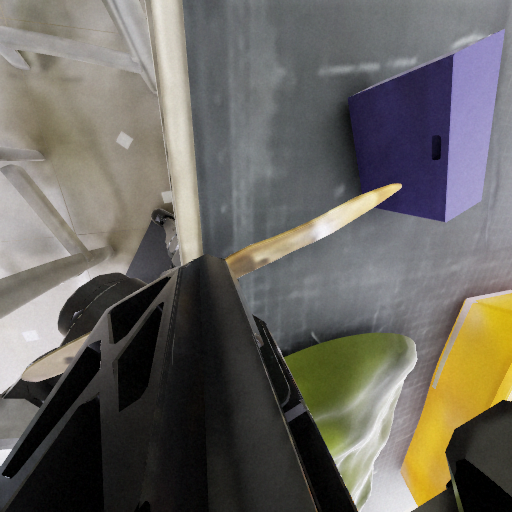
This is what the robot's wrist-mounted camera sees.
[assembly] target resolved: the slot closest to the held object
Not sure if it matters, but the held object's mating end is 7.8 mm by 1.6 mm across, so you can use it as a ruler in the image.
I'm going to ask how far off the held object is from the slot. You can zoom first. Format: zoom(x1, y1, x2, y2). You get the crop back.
zoom(272, 80, 512, 320)
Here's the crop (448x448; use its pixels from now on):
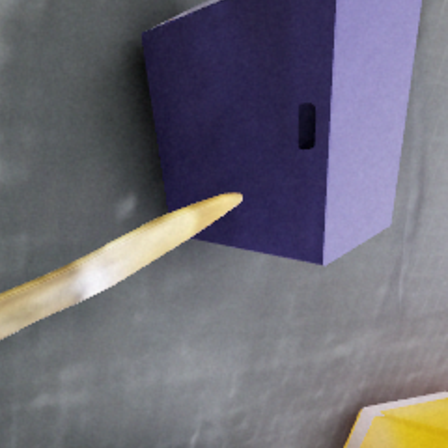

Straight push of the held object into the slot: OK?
No. Tilt the held object's back end 10° towards the camera, pivoting on its leading end. Roll it 23° counterclockwise, as seen from its back end. Move the held object 6 mm up in the image and 6 mm away from the camera. Then push it straight in.

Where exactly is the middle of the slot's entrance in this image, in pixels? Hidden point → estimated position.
x=306, y=126

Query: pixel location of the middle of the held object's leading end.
x=243, y=195

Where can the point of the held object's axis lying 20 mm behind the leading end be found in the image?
x=150, y=244

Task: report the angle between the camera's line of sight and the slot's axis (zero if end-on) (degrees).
38

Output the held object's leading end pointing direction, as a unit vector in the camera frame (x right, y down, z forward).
[0.88, -0.46, -0.06]

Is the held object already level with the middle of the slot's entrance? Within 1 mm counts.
No

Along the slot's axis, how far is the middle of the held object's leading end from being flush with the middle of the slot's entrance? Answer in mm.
28 mm

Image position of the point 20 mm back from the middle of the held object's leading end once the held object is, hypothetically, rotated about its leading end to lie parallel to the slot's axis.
x=161, y=242

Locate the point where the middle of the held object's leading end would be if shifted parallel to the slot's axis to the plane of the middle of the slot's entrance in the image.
x=349, y=134
